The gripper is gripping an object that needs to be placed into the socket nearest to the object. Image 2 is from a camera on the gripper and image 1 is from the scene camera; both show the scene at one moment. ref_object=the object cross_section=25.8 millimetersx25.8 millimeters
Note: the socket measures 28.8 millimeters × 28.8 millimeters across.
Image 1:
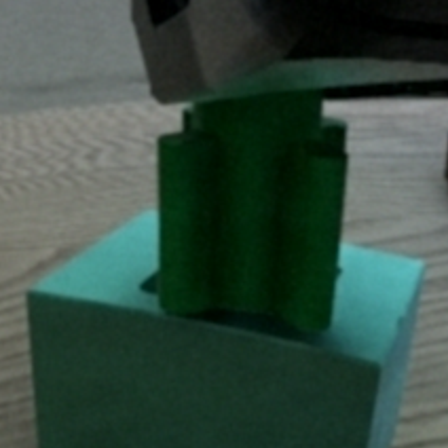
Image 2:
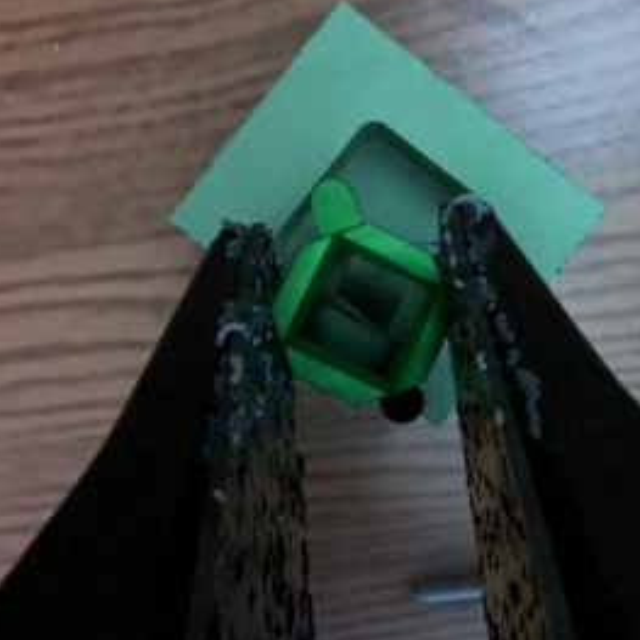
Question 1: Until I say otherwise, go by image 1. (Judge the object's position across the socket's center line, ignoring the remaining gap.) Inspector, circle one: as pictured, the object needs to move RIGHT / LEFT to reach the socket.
Left

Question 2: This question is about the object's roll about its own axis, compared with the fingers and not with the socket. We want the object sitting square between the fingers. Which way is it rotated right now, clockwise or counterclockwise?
Right now it's rotated clockwise, by 32.4°.

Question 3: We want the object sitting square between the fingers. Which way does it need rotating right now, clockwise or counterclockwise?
It needs rotating counterclockwise, by 32.4°.

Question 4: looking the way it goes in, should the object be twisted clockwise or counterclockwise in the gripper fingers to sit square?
counterclockwise

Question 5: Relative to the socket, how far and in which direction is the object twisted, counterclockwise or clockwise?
It's twisted 11.8° counterclockwise.

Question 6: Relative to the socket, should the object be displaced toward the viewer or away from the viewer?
Away from the viewer

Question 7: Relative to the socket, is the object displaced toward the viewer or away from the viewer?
Toward the viewer
